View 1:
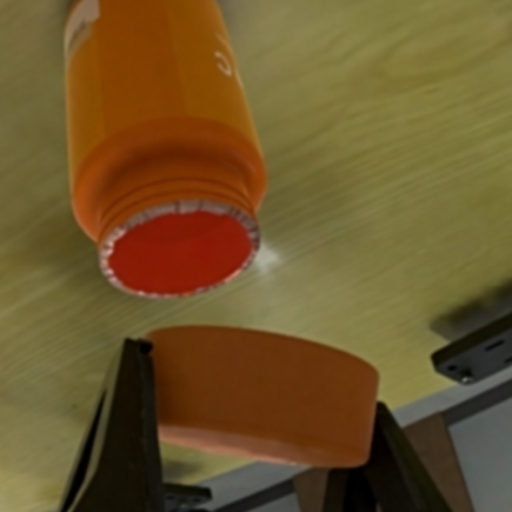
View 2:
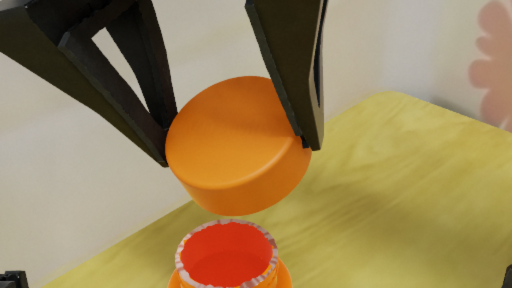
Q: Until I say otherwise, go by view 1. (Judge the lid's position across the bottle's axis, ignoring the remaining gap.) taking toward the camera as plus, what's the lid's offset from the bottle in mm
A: +8.5 mm
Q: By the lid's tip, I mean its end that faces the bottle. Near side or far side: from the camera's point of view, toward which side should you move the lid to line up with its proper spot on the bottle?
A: Far side
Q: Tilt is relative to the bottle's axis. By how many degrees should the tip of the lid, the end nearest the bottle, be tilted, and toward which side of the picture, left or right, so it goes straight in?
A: 21° to the left
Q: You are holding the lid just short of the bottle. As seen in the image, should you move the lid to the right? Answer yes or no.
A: No
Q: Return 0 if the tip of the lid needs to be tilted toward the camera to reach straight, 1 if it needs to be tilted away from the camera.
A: 1
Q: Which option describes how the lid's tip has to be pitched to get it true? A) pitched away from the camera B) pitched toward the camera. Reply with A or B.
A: A
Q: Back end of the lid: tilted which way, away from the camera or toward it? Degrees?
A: Away from the camera, 12°
